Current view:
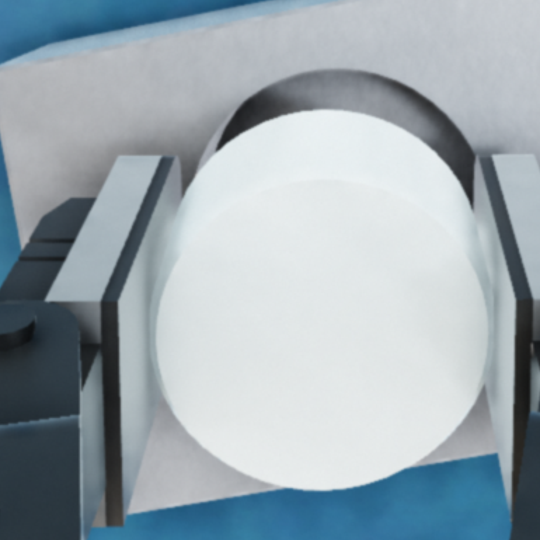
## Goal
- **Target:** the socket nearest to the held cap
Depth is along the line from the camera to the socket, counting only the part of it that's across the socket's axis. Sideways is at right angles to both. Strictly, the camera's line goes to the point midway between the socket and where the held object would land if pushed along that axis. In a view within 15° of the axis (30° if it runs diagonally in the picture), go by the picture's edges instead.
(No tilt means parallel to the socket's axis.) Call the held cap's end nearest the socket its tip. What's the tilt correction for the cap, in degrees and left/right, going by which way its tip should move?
10° right
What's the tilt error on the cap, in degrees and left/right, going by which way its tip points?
10° left
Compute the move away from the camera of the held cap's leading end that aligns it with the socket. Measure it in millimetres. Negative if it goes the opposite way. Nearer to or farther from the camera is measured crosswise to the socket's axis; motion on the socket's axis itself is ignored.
-0.5
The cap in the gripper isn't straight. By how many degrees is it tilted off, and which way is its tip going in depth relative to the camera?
6°, tip toward the camera
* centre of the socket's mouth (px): (339, 222)
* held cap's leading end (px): (325, 258)
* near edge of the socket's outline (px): (399, 81)
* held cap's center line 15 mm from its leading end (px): (323, 326)
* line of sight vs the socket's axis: 18°
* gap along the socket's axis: 12.7 mm
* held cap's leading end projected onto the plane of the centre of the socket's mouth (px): (338, 226)
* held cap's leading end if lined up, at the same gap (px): (325, 253)
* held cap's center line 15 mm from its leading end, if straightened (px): (305, 304)
